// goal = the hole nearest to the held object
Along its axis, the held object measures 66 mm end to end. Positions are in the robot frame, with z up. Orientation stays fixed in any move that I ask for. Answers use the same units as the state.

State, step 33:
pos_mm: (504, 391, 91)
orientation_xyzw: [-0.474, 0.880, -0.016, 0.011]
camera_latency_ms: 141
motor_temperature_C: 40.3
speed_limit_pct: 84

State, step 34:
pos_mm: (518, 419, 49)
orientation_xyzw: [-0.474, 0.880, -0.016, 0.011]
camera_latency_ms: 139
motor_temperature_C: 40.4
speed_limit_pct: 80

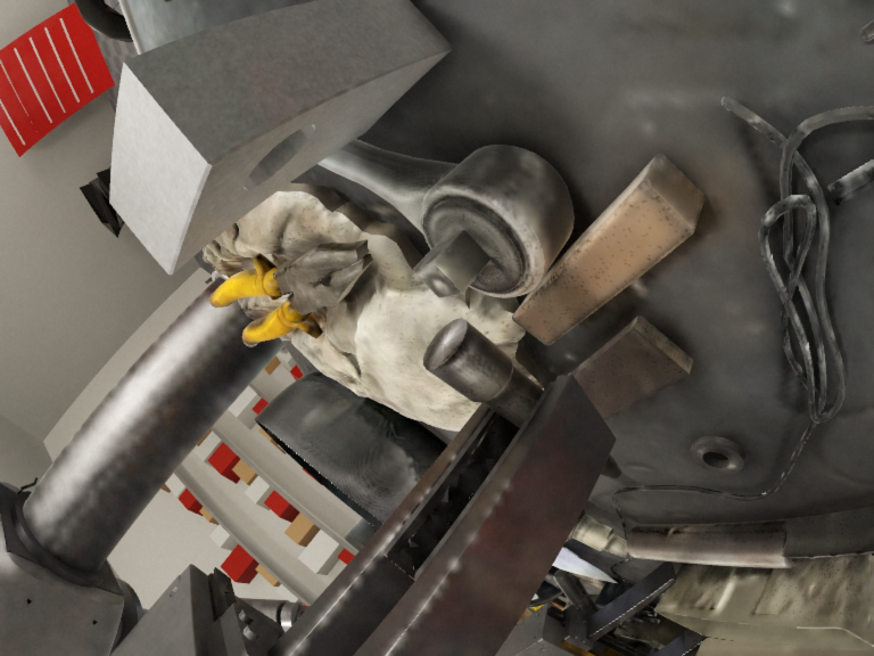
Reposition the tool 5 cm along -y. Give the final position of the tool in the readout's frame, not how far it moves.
(518, 369, 49)

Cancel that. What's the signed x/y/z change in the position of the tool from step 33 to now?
(14, 28, -42)
